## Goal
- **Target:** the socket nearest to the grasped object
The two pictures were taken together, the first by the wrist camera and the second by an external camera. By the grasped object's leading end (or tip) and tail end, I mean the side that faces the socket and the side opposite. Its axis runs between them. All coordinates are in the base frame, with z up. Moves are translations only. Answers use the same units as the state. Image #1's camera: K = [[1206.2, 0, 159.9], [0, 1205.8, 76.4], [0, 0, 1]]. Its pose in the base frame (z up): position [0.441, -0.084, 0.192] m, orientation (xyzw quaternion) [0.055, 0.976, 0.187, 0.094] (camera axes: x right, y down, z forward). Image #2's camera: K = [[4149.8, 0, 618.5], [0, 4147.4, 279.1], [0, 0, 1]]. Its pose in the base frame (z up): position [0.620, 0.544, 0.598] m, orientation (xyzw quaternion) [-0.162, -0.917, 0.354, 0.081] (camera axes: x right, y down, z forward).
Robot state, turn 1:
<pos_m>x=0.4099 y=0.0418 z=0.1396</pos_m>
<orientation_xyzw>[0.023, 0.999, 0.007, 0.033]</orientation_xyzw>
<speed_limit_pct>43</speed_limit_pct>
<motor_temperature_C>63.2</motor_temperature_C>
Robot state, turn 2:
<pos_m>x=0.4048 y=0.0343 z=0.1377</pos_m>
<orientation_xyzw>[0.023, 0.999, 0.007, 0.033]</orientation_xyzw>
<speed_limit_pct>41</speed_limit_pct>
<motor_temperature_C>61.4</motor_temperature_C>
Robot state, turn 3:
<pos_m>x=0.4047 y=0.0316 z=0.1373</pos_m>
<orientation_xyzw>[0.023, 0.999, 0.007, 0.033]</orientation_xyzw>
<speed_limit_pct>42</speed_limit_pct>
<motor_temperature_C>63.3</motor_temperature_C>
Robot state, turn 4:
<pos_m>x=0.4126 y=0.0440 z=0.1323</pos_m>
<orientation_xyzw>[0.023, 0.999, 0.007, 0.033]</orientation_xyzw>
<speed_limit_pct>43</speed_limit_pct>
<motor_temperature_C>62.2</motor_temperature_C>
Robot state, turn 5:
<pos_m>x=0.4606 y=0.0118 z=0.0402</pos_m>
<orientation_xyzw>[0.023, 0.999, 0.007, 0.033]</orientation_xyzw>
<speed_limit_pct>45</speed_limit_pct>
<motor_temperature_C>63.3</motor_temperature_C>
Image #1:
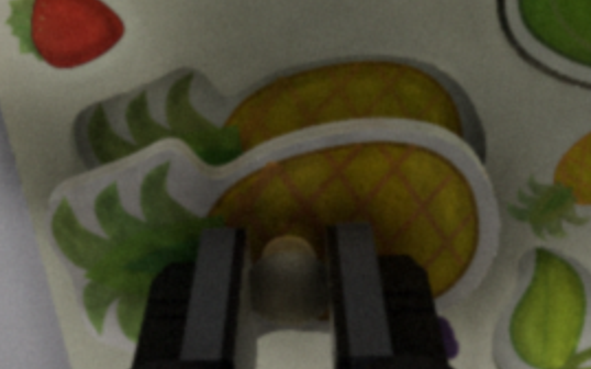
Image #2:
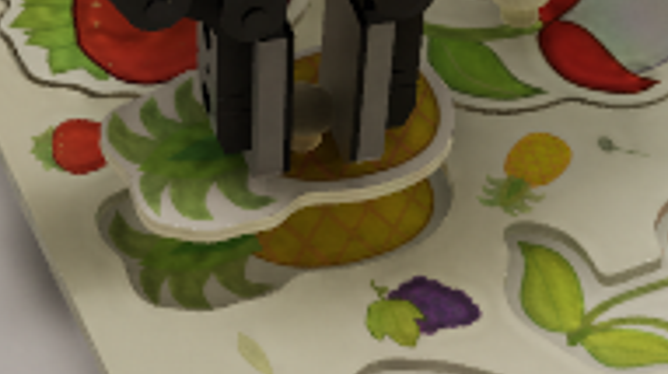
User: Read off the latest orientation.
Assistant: [0.023, 0.999, 0.007, 0.033]

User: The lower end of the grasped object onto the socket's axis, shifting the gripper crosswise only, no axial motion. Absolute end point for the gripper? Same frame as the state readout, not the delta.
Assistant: x=0.4615 y=0.0118 z=0.0402

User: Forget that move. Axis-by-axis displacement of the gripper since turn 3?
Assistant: x=0.0559 y=-0.0198 z=-0.0971
